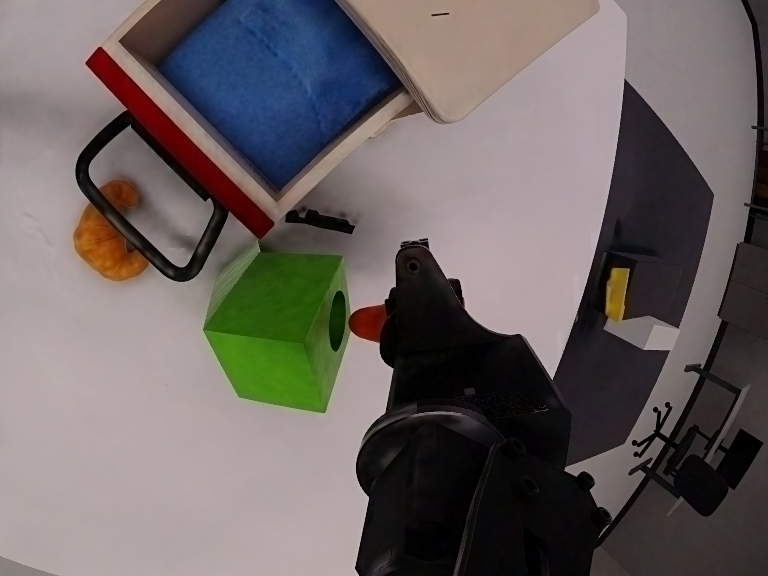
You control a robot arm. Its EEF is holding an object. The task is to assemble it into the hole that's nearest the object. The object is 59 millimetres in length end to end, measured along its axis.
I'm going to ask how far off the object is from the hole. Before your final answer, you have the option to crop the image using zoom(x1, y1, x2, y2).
zoom(300, 260, 420, 380)
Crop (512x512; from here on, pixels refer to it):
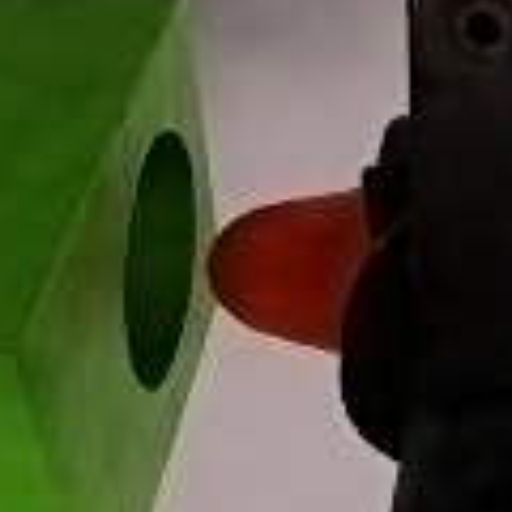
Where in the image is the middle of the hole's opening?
[161, 261]
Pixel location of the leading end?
[207, 264]
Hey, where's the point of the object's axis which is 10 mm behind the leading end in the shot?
[287, 270]
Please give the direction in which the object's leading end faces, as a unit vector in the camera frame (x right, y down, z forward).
[-0.99, -0.06, 0.12]
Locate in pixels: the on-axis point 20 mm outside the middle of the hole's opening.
[325, 275]
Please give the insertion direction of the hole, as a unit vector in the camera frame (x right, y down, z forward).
[-0.99, -0.07, 0.15]
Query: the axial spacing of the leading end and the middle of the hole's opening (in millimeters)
4.4
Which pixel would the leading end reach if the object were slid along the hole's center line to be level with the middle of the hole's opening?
[172, 261]
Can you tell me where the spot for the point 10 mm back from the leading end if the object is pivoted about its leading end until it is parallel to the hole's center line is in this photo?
[287, 271]
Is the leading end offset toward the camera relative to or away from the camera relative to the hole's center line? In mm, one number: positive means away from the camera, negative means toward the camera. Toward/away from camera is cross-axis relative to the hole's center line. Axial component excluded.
5.3
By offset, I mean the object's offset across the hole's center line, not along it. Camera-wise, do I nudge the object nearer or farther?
nearer
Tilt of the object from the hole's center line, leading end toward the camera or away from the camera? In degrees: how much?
1° toward
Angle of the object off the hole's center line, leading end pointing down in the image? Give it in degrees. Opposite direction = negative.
1
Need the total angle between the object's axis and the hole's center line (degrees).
2
